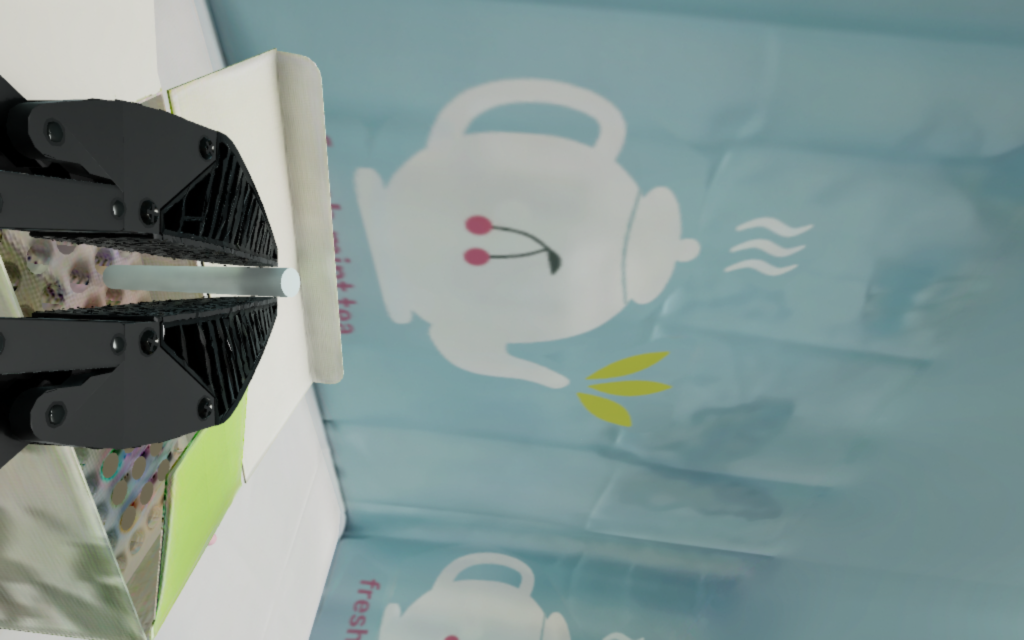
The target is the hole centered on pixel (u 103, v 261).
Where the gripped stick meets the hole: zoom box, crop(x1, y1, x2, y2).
crop(50, 190, 190, 330)
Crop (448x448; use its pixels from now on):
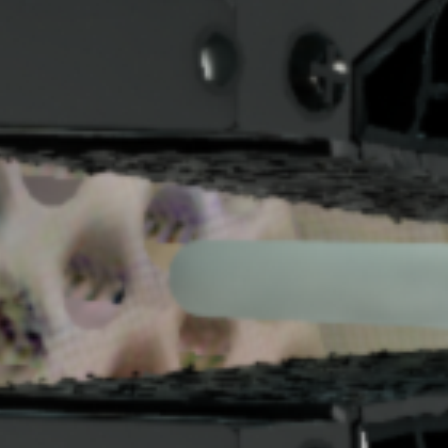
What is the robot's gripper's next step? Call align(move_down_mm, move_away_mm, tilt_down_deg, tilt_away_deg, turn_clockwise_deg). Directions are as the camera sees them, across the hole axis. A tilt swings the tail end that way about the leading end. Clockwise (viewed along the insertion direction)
align(-4.7, 0.2, 3, 18, 0)
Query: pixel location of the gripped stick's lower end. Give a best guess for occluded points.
(200, 278)
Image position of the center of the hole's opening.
(171, 228)
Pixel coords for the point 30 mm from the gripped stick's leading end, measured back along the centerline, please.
(426, 285)
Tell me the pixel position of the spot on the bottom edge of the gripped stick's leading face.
(198, 316)
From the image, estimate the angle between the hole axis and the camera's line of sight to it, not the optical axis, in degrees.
56°
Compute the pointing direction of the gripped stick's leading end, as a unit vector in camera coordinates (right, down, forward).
[-0.94, -0.05, 0.34]
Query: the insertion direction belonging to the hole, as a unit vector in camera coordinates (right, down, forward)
[-0.99, -0.11, 0.02]
